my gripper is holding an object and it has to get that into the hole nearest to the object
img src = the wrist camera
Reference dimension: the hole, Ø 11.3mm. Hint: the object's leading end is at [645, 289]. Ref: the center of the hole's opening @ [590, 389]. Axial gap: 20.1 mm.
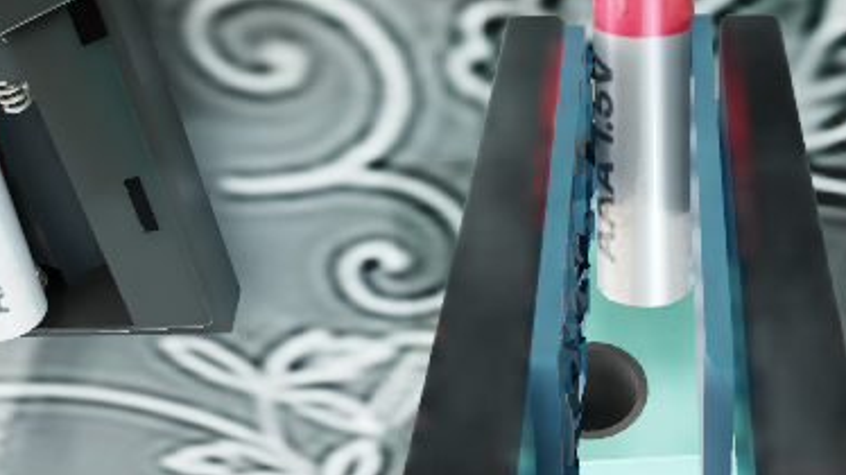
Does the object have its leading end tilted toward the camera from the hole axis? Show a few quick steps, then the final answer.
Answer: If it were straight, the object would be seen about 37° from end-on
It's seen about 62° from end-on
Its back end leans 62 - 37 = 25° away from the camera, so its leading end points toward the camera
Final answer: Yes
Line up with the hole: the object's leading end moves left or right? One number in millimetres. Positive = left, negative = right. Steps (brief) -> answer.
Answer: Leading end at [645, 289], hole at [590, 389]
Gap along the axis ≈ 20.1 mm
Pushed straight in, it lands at [647, 393]
Its miss has a component of 56.1 px right
Scale that way ≈ 8.49 px/mm
Offset = 56.1 / 8.49 = 6.6 mm
Final answer: 6.6
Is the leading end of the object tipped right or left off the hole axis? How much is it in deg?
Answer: 1° left
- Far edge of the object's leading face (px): [642, 267]
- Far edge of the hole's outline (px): [589, 349]
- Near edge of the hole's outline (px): [591, 431]
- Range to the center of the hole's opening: 18.3 cm
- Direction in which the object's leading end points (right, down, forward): [0.02, 0.94, 0.34]
